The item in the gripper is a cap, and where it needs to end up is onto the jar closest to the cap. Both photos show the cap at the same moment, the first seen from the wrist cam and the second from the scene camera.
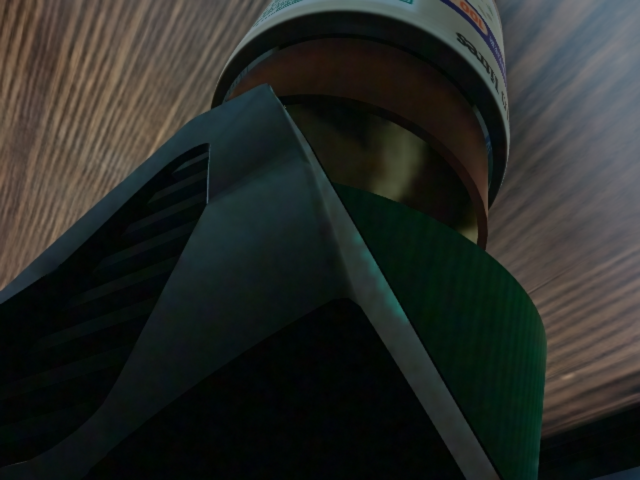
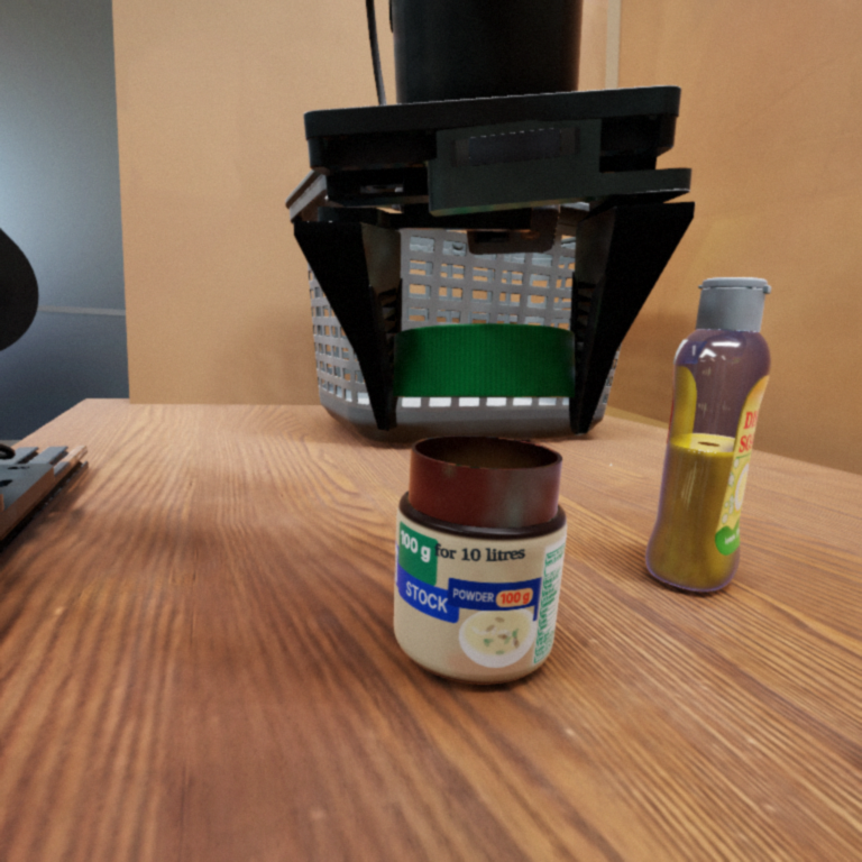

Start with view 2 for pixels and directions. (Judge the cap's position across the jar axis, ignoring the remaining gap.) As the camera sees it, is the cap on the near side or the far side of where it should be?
the near side
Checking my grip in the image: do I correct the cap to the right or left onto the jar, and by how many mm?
Right, 2.7 mm
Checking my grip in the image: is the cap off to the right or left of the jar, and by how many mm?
Left, 2.7 mm
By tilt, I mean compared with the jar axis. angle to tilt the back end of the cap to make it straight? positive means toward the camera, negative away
+7.1°
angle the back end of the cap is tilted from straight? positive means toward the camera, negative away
-7.1°
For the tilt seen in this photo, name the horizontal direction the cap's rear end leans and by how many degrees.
Left, 3.6°
